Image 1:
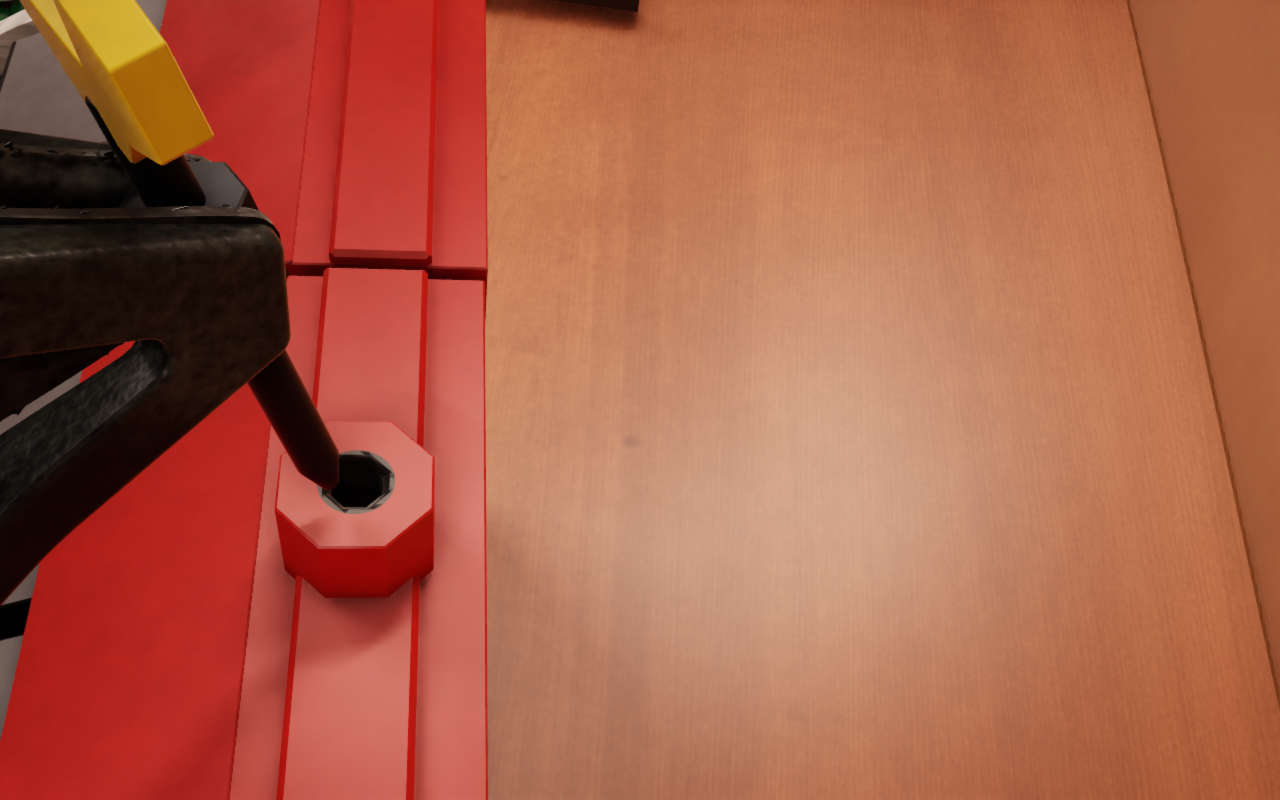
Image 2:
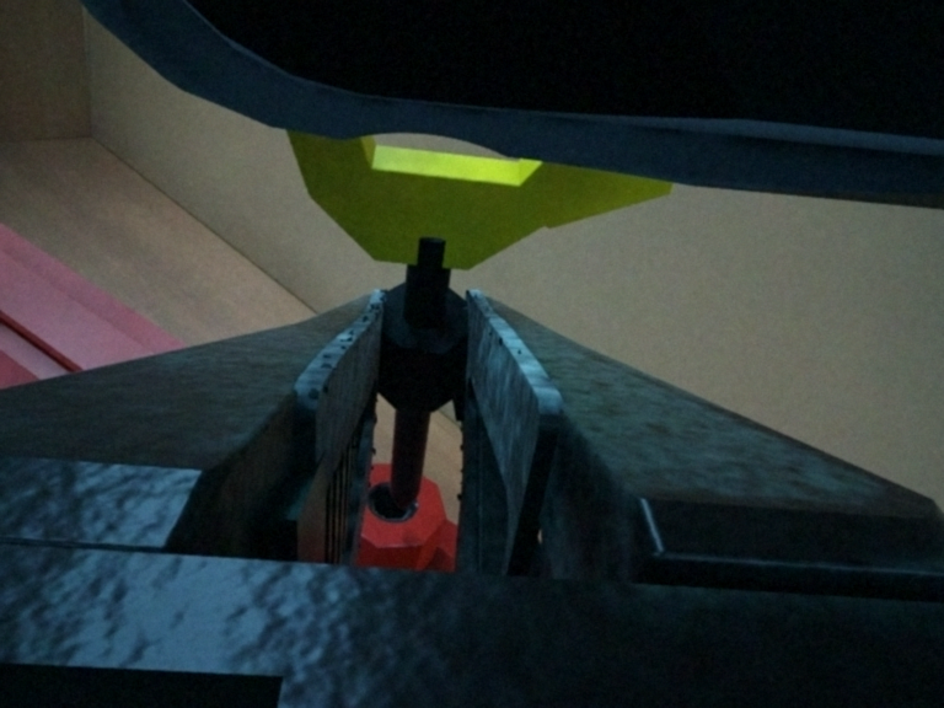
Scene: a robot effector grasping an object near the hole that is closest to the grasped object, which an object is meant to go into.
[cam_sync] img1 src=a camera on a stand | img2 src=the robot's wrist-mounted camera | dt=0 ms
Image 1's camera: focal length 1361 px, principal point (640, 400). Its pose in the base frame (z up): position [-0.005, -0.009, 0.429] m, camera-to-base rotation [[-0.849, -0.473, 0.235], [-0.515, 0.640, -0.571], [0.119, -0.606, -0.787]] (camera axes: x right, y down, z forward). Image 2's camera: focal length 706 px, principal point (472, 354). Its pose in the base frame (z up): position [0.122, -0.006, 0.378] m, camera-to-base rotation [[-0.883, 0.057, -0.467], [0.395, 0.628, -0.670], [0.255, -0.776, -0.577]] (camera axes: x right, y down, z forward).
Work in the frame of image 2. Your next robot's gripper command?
Swing the object's back end 6° right and 13° away from the camera, pivoting on its lower end. Move the object 2 mm left and 4 mm away from the camera. Then push it straight in.
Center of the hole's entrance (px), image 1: (356, 481)
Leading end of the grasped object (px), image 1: (330, 483)
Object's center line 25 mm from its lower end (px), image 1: (269, 372)
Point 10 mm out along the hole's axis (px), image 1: (352, 440)
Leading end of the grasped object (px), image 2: (403, 503)
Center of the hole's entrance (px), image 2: (392, 501)
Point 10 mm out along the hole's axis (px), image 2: (401, 469)
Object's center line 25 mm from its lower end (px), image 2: (411, 431)
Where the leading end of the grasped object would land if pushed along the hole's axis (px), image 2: (398, 520)
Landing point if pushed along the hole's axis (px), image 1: (332, 503)
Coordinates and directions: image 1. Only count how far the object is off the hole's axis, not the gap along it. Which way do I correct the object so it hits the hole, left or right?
right
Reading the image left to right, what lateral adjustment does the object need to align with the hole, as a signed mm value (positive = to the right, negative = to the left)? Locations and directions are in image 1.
+4 mm
